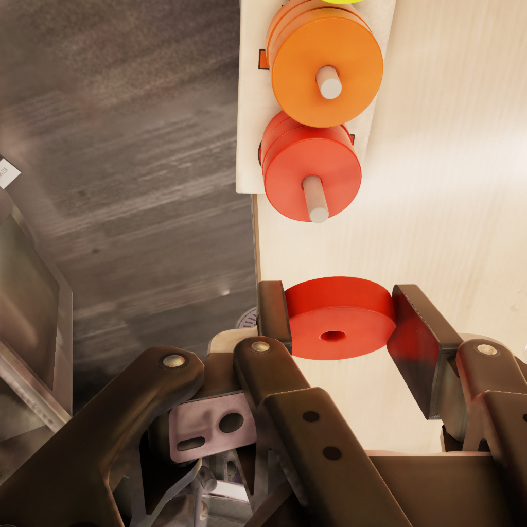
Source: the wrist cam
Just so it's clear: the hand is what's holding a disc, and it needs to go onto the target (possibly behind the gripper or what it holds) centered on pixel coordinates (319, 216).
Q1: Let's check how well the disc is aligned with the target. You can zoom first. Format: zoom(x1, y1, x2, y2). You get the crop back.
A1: zoom(180, 150, 440, 410)
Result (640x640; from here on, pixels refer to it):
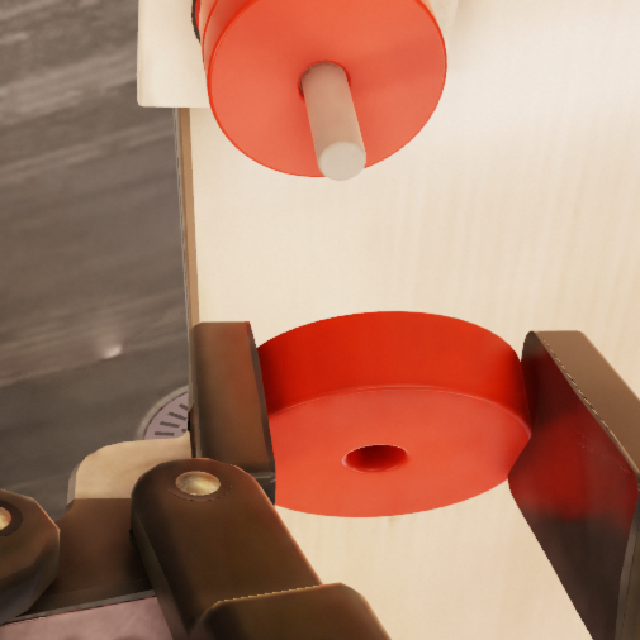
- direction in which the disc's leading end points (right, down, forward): [-0.02, -0.84, 0.54]
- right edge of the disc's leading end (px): [522, 367]
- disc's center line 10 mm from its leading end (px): [380, 458]
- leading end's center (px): [372, 385]
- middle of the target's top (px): [342, 163]

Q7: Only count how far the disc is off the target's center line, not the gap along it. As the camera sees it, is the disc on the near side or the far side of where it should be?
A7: the far side
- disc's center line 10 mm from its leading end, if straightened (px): [385, 444]

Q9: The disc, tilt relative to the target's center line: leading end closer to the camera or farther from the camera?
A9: closer

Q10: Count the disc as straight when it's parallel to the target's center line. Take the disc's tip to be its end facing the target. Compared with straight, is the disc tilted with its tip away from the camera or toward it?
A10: It's tilted with its tip toward the camera.
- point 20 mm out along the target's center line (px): [363, 251]
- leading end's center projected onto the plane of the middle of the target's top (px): [336, 215]
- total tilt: 17°
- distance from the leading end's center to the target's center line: 9.3 mm
